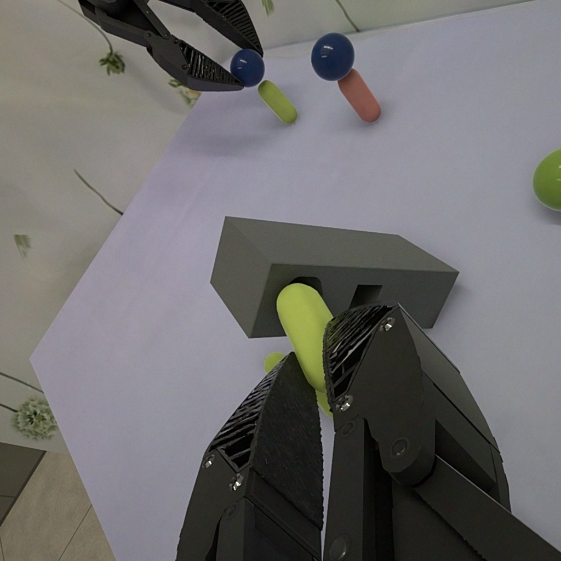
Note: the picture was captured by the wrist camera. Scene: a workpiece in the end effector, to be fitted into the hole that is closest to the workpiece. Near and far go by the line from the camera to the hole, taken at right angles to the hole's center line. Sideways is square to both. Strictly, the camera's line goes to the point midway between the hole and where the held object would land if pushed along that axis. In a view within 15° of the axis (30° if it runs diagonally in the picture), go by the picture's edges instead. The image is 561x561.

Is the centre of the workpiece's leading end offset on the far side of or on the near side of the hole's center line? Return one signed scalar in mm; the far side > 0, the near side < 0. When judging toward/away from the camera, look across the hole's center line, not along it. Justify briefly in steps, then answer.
Leading end at (292, 294), hole at (300, 299)
Gap along the axis ≈ 3.1 mm
Pushed straight in, it lands at (289, 291)
Its miss has a component of 13.1 px to the near side
Scale that way ≈ 1.57 px/mm
Offset = 13.1 / 1.57 = 8.3 mm
Final answer: -8.3
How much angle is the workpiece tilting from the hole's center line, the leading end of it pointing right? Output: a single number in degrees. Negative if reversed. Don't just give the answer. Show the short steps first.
Leading end at (292, 294)
30 mm back along its center line: (316, 340)
If it were straight, that would be at (329, 332)
The difference has a component of 14.2 px left
At about 2.53 px/mm, that's 14.2 / 2.53 = 5.6 mm
Its back end leans asin(5.6 / 30) = 11° that way, so its leading end points right
Final answer: 11
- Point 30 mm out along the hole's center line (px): (335, 336)
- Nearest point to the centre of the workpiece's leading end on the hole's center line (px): (303, 302)
